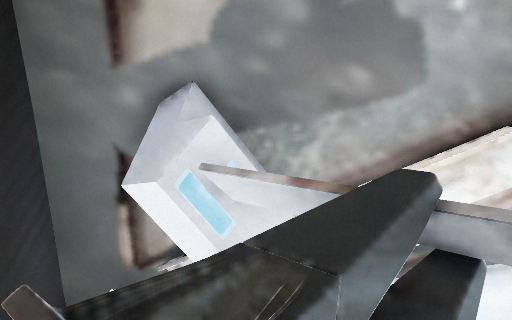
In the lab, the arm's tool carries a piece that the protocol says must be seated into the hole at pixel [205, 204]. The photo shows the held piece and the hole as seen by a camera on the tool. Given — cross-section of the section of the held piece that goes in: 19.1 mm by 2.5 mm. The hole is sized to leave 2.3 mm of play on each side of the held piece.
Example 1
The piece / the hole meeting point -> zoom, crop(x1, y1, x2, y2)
crop(140, 30, 390, 280)
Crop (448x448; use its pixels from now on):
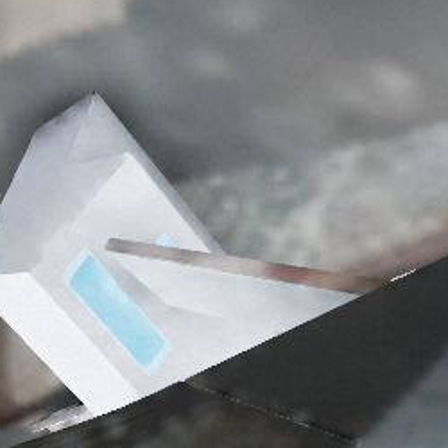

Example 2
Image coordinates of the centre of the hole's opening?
[118, 313]

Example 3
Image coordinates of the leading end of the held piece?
[137, 272]

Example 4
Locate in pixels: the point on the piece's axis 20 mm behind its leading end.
[202, 286]

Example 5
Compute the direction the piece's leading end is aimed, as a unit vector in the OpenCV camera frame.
[-0.59, -0.08, 0.80]

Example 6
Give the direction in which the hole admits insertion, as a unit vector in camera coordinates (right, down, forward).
[-0.63, 0.08, 0.77]

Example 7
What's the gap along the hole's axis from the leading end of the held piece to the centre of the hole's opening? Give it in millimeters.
7.1 mm

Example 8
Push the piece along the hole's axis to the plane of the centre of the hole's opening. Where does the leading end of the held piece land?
[114, 274]

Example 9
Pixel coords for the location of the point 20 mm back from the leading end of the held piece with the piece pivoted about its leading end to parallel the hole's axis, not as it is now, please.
[207, 266]

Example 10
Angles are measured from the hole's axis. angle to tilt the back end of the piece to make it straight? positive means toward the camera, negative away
-3.0°

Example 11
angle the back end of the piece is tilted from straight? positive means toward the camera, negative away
+3.0°

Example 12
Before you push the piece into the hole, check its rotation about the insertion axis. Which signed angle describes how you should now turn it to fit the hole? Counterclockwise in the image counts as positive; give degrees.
-10.9°

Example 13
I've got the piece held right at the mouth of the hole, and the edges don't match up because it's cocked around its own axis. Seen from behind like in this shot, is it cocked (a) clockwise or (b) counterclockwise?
b

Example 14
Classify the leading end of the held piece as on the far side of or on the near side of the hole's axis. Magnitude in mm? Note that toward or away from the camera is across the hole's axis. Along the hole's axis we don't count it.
0.2 mm to the near side
